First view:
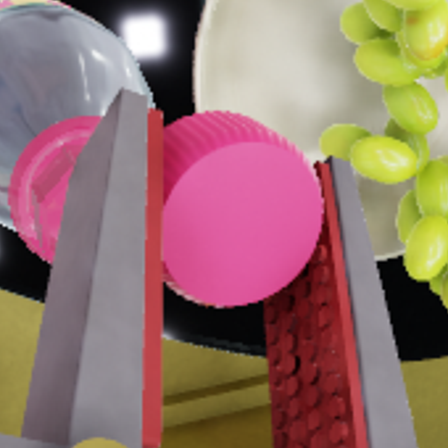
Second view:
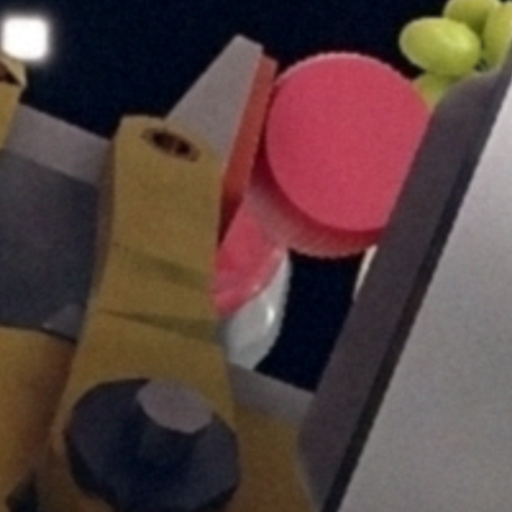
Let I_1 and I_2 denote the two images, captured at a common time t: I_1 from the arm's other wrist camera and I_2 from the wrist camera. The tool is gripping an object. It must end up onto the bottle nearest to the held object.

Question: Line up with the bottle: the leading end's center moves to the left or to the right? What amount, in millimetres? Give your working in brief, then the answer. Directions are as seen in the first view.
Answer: Leading end at (210, 196), bottle at (105, 222)
Gap along the axis ≈ 9.0 mm
Pushed straight on, it lands at (195, 181)
Its miss has a component of 90.0 px to the right
Scale that way ≈ 5.37 px/mm
Offset = 90.0 / 5.37 = 16.8 mm
Answer: 16.8 mm left

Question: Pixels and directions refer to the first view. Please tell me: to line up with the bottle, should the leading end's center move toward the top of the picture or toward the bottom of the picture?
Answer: down
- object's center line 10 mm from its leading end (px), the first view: (230, 214)
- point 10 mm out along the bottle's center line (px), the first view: (117, 241)
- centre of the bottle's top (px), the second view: (215, 210)
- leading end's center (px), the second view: (327, 165)
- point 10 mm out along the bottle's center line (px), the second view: (224, 197)
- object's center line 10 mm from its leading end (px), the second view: (344, 150)
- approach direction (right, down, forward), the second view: [-0.36, 0.31, 0.88]
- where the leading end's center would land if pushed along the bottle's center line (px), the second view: (314, 178)

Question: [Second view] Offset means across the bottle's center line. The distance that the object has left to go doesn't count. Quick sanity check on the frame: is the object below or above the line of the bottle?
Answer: Above

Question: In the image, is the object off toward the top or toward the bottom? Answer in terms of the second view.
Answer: Top
